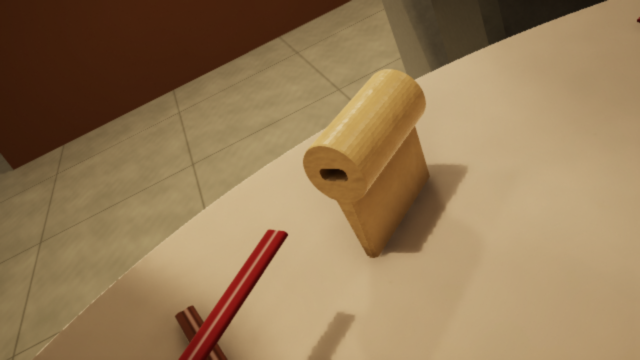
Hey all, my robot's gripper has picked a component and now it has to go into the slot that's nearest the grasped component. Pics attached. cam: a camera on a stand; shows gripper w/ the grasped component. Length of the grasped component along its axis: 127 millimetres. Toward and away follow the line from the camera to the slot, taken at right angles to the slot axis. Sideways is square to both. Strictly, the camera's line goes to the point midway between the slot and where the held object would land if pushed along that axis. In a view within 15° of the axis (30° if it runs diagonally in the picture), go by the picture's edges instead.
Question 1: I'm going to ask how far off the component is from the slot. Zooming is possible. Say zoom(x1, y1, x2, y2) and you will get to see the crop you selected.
zoom(150, 90, 410, 350)
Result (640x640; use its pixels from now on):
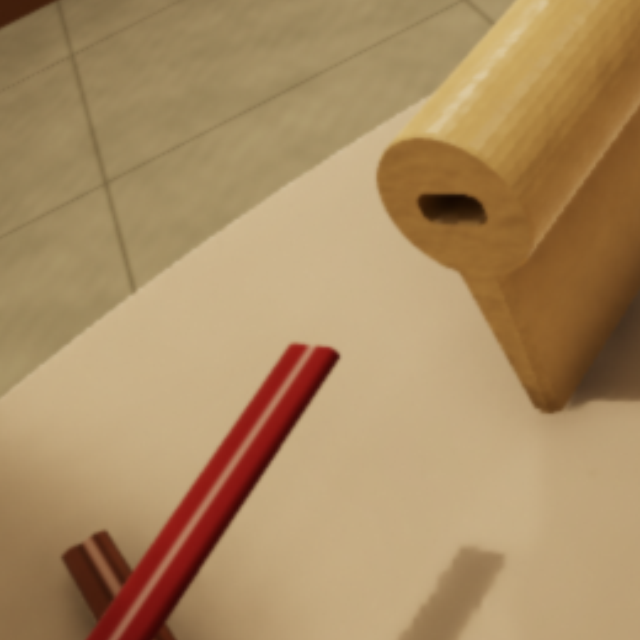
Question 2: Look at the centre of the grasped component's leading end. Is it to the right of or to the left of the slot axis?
left
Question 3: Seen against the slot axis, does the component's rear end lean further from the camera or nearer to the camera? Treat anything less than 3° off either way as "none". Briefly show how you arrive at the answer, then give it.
If it were straight, the component would be seen about 60° from end-on
It's seen about 64° from end-on
Its rear end leans 64 - 60 = 4° further from the camera, so its leading end points nearer to the camera
So: further
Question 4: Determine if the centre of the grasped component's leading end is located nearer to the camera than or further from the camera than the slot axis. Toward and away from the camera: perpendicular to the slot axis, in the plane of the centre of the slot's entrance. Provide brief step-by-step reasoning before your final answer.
Leading end at (314,350), slot at (451,209)
Gap along the axis ≈ 23.5 mm
Pushed straight in, it lands at (442,194)
Its miss has a component of 5.8 px nearer to the camera
Scale that way ≈ 6.08 px/mm
Offset = 5.8 / 6.08 = 1.0 mm
So: nearer
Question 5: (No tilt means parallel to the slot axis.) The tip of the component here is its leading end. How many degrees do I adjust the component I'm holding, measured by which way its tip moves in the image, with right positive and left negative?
5°
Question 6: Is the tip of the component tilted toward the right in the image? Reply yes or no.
no
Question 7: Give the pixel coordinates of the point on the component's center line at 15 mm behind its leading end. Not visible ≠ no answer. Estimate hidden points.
(226,481)
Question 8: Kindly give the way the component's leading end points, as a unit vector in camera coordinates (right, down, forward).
[0.47, -0.70, 0.54]
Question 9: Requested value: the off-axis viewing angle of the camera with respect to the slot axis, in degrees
52°
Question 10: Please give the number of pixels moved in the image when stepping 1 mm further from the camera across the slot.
6.1
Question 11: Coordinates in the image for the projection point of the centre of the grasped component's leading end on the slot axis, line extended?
(325,366)
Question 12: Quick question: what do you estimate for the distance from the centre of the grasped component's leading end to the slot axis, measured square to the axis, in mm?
1.9 mm
